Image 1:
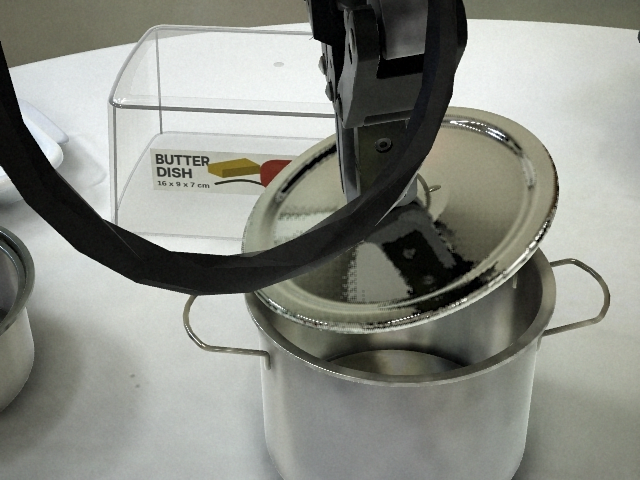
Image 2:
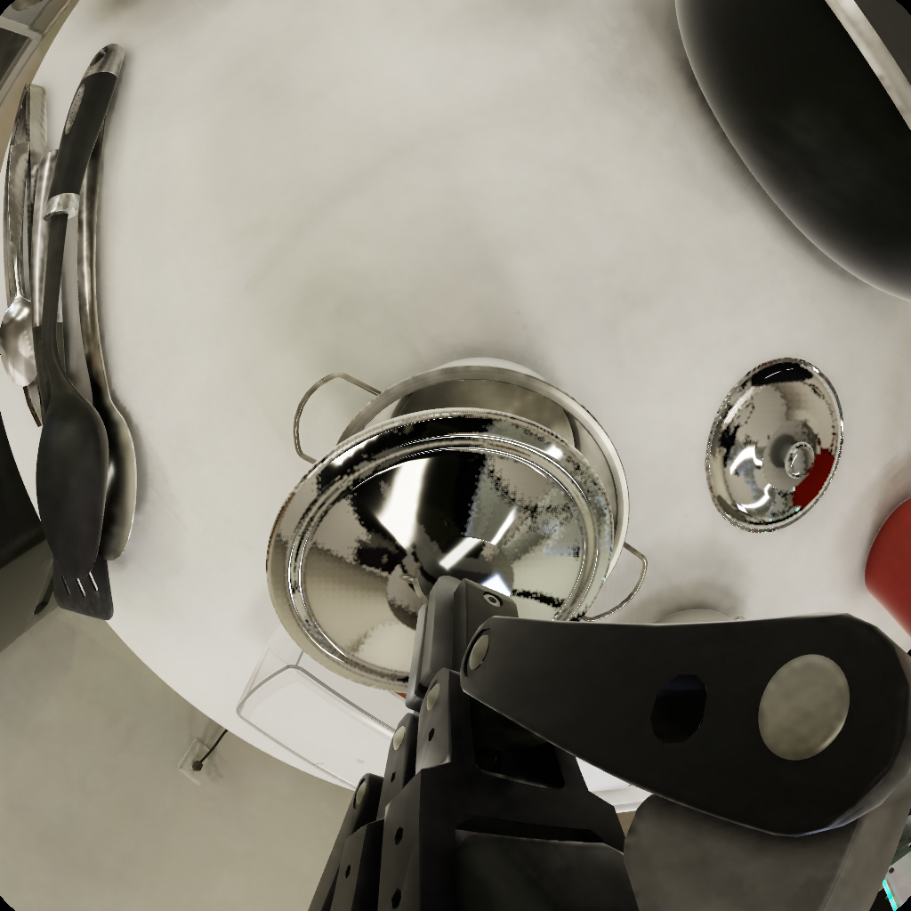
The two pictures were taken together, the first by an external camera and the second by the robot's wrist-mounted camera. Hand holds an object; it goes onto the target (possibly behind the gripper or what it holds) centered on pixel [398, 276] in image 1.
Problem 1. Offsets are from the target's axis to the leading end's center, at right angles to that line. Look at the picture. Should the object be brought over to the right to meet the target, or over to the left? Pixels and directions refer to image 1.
right

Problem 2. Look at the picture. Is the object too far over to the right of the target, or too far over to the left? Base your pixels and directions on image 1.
left

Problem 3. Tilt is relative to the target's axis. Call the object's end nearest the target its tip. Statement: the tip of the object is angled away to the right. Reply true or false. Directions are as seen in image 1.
true

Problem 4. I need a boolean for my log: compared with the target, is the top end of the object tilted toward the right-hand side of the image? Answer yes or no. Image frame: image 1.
no

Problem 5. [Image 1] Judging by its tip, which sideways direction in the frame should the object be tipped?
Left

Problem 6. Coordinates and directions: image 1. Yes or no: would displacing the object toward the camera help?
Yes

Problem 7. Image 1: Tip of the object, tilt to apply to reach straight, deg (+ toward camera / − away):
7°
